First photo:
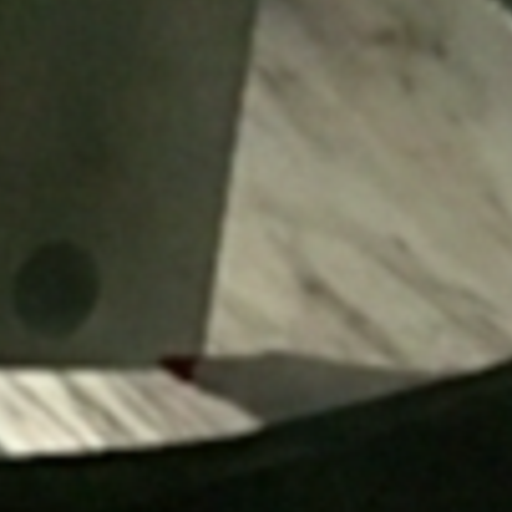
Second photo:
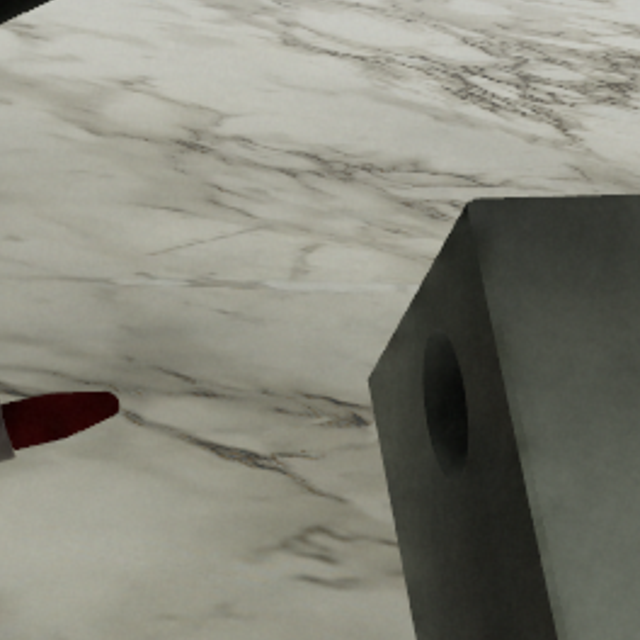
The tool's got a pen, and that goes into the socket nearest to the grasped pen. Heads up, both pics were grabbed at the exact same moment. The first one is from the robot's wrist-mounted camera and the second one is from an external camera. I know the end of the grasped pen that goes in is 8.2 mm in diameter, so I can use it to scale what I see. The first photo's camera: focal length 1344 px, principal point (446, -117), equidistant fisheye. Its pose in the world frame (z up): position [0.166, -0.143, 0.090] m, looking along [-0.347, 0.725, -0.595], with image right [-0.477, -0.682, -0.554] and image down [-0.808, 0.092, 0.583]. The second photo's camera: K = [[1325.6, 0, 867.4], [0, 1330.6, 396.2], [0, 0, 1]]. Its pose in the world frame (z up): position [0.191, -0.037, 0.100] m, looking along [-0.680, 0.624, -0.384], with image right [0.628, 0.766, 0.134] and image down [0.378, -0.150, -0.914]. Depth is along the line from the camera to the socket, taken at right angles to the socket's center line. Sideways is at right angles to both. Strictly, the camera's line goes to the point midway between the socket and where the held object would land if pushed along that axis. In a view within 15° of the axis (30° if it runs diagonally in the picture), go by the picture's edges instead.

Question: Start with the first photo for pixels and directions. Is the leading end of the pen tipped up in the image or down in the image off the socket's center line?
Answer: Down
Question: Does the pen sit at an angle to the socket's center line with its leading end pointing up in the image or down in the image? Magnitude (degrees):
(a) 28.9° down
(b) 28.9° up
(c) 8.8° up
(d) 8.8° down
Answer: d
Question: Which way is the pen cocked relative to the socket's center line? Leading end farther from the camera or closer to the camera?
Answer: Closer
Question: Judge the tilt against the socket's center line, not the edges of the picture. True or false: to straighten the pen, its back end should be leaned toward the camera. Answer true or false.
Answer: true
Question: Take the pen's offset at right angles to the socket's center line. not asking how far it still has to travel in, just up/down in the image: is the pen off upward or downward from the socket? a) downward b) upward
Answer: a
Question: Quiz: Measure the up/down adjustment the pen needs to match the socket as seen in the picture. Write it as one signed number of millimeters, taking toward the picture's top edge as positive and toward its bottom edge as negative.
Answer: +2.7 mm
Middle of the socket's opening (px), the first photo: (57, 289)
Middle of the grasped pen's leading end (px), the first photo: (160, 363)
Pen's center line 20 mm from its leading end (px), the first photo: (302, 393)
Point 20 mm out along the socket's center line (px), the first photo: (152, 332)
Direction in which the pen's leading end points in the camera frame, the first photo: [-0.83, 0.08, 0.56]
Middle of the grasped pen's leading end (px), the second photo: (118, 401)
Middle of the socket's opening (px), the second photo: (444, 405)
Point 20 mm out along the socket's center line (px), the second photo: (168, 435)
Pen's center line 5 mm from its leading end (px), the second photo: (40, 419)
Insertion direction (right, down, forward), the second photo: [0.83, -0.11, 0.54]
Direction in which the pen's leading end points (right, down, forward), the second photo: [0.85, -0.25, 0.45]
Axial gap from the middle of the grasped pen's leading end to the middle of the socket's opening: 22.9 mm
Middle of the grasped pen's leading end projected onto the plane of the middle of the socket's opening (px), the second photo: (439, 371)
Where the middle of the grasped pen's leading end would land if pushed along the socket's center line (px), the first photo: (51, 311)
